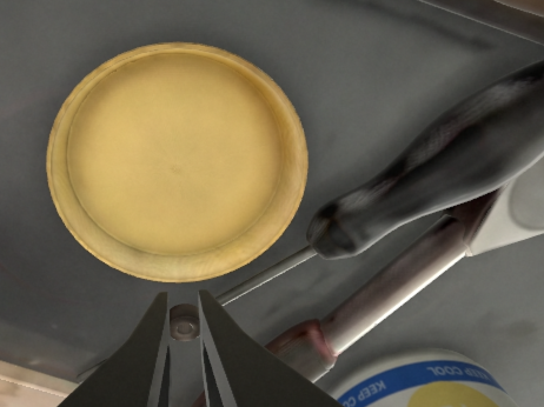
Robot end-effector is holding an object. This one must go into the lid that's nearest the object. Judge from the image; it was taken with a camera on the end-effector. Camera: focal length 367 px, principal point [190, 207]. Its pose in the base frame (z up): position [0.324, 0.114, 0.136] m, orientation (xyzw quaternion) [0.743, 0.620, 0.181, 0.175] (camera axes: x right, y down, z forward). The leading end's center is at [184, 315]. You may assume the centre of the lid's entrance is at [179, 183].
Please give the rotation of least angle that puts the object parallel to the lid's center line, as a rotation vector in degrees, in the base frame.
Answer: [0, -2, 0]

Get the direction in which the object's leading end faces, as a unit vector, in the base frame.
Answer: [-0.03, 0.00, -1.00]

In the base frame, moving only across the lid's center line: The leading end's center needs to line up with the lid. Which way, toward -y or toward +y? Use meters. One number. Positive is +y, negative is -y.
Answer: 0.0052

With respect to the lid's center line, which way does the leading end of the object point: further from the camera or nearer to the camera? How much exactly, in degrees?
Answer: Nearer, 2 degrees

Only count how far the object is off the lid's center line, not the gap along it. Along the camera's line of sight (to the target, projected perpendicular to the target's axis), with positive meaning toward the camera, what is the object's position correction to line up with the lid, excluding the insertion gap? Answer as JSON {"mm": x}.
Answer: {"mm": 32.5}

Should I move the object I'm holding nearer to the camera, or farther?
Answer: I should move it nearer.

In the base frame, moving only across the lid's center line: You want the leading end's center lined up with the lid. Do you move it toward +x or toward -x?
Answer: -x
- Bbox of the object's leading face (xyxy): [166, 302, 202, 327]
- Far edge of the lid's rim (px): [184, 280]
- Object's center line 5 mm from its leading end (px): [184, 327]
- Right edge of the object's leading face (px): [202, 314]
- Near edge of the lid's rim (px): [172, 48]
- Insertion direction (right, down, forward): [-0.05, -0.48, 0.87]
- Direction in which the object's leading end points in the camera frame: [-0.06, -0.51, 0.86]
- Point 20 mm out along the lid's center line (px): [181, 211]
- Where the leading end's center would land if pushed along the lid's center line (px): [181, 257]
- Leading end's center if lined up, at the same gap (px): [182, 230]
